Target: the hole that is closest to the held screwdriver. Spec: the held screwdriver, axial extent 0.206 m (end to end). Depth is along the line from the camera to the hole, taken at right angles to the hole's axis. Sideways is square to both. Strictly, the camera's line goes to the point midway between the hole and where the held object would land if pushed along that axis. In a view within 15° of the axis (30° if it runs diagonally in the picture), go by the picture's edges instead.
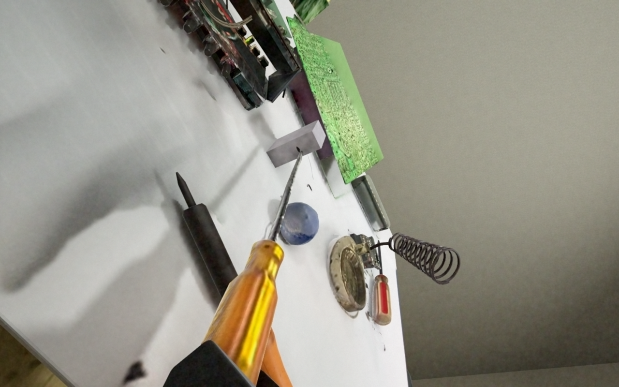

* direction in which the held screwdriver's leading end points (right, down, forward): [0.13, -0.54, 0.83]
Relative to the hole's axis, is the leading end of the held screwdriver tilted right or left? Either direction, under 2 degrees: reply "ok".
left
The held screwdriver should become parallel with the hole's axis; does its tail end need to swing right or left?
left
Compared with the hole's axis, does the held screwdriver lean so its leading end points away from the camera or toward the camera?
toward
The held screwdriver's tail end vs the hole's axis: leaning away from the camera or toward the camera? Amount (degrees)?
2 degrees away
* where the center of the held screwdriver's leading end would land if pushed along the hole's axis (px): (302, 151)
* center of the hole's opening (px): (298, 149)
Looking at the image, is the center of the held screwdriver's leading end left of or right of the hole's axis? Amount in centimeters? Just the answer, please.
0.41 cm right
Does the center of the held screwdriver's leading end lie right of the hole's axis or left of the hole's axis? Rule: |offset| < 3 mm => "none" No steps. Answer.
right
